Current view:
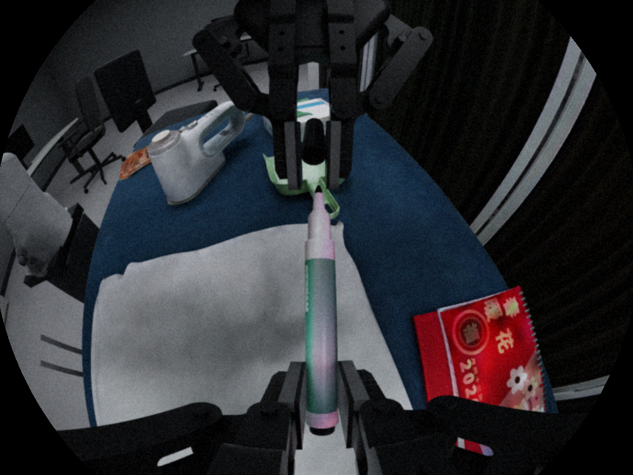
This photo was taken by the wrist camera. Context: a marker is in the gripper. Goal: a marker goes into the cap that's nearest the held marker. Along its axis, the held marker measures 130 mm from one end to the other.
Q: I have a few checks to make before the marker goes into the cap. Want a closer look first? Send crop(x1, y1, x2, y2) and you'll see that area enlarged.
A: crop(260, 110, 390, 240)
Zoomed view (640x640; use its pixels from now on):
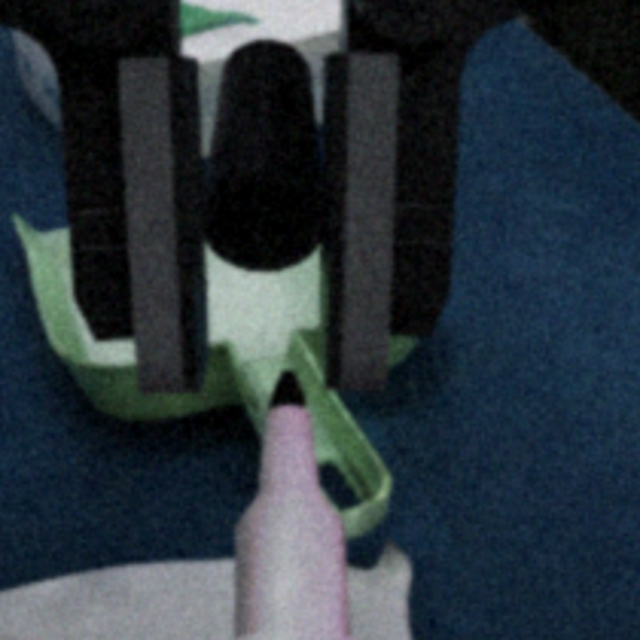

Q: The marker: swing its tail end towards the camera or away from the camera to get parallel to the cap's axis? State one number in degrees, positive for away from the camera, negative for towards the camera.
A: -14
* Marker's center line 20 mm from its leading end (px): [290, 529]
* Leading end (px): [287, 373]
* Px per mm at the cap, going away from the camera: 6.5
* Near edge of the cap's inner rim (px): [263, 182]

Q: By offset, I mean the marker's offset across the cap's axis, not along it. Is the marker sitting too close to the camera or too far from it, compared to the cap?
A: Too far

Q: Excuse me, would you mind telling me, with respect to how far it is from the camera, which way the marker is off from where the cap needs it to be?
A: Too far from the camera
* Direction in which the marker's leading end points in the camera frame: [-0.01, -0.93, 0.35]
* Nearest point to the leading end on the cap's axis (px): [261, 335]
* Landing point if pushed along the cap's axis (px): [286, 260]
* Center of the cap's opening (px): [263, 223]
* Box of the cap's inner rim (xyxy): [214, 183, 312, 262]
